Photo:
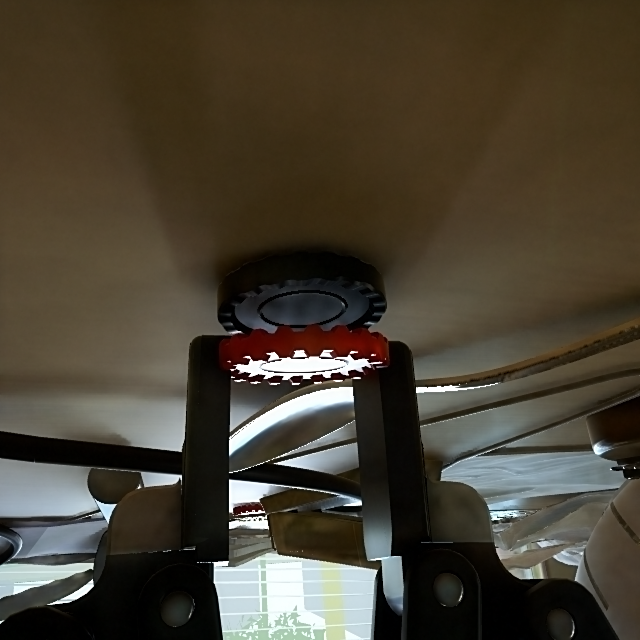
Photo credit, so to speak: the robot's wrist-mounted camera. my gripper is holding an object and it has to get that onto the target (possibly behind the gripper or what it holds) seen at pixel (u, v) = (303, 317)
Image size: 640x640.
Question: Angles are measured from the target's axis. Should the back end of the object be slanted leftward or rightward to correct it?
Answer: It should be slanted rightward.
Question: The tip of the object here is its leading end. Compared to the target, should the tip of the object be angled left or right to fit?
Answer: Left.
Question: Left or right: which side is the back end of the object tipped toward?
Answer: Left
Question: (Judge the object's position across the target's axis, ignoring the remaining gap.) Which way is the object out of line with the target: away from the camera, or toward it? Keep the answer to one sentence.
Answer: It is out of line away from the camera.
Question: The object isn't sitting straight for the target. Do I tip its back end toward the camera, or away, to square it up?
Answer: Toward
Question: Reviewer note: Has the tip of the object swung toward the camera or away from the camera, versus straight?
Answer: The tip has swung 9° toward the camera.
